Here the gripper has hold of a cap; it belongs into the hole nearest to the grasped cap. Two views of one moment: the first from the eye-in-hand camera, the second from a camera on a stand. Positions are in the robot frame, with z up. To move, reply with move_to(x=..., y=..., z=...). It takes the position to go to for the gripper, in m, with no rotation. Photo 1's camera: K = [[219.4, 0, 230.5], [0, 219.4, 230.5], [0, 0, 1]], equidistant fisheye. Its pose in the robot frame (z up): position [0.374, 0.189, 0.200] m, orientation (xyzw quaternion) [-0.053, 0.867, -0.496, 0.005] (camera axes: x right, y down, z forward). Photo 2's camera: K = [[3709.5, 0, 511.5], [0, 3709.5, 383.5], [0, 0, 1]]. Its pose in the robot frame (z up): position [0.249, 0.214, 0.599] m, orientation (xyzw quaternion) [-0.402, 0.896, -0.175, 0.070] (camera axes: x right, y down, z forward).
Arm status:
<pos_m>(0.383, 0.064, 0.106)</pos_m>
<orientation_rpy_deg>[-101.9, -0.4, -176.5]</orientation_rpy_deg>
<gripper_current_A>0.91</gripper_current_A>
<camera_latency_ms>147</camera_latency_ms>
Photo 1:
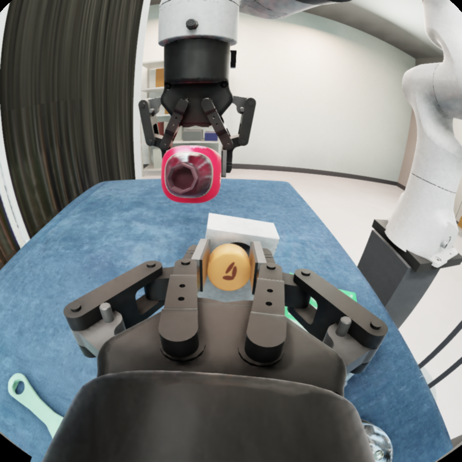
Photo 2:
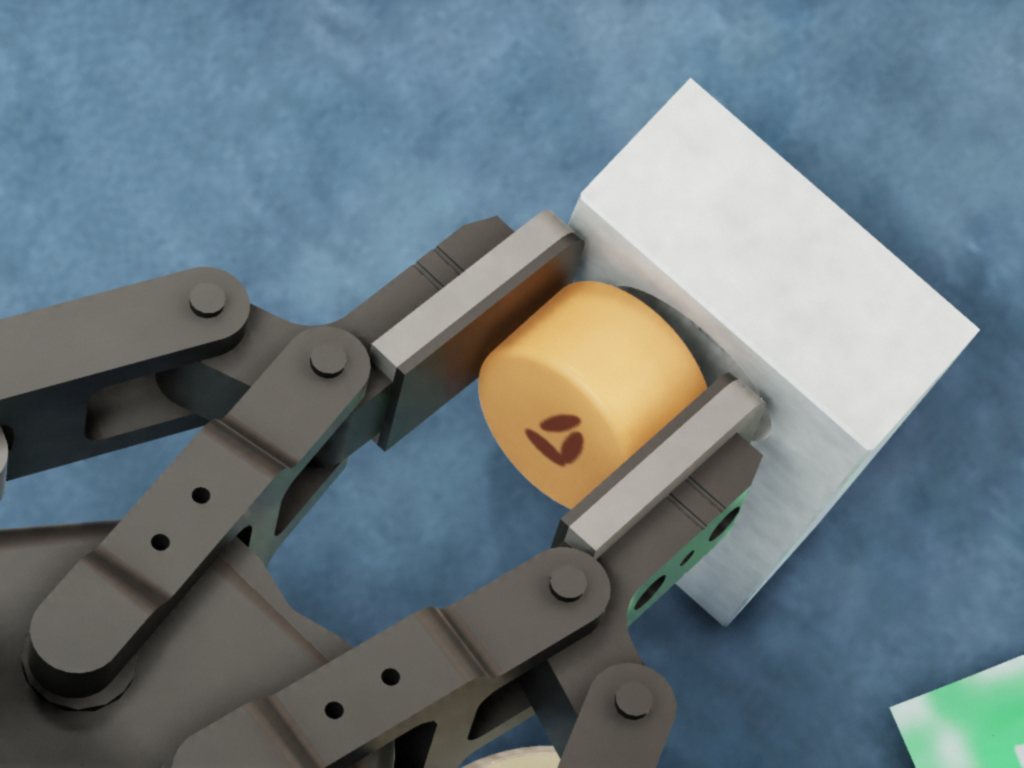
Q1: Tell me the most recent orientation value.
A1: [-101.9, -0.4, -176.5]
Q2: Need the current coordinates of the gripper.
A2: (0.383, 0.064, 0.106)
